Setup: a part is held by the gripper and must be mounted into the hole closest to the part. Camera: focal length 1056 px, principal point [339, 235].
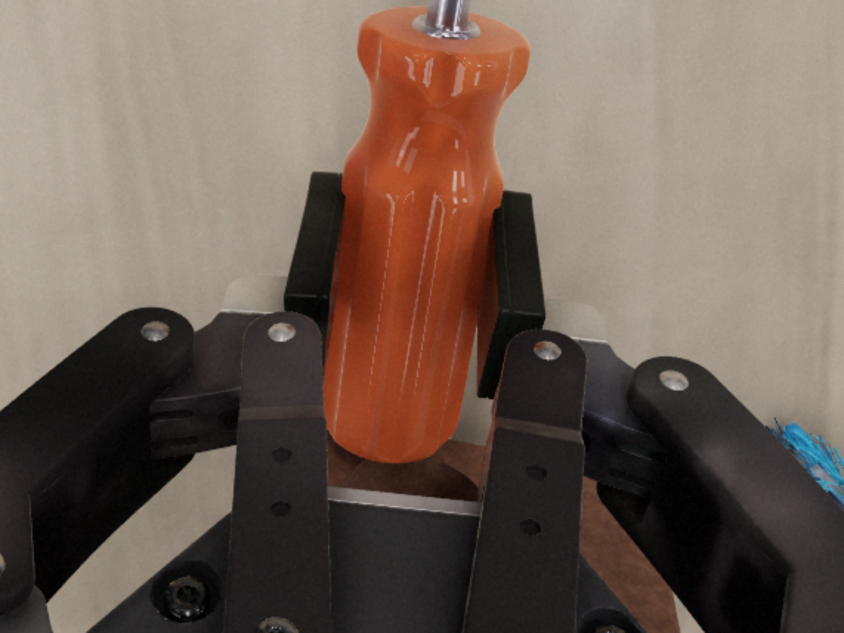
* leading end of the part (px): [384, 429]
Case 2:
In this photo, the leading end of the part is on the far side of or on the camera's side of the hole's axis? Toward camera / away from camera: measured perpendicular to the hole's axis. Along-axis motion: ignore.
far side
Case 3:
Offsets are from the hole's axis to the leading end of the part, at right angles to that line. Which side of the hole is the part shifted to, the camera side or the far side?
The far side, 17.0 mm.
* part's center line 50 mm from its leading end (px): [417, 214]
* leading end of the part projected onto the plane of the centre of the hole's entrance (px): [380, 442]
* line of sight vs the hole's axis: 42°
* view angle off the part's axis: 52°
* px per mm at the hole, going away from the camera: 4.0
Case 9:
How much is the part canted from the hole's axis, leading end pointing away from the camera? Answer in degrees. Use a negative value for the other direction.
-6
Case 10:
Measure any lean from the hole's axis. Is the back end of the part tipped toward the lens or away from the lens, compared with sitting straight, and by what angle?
Away from the lens, 6°
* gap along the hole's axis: 3.9 mm
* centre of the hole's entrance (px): [416, 521]
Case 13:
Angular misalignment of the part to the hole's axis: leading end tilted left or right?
right
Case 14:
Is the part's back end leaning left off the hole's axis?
yes
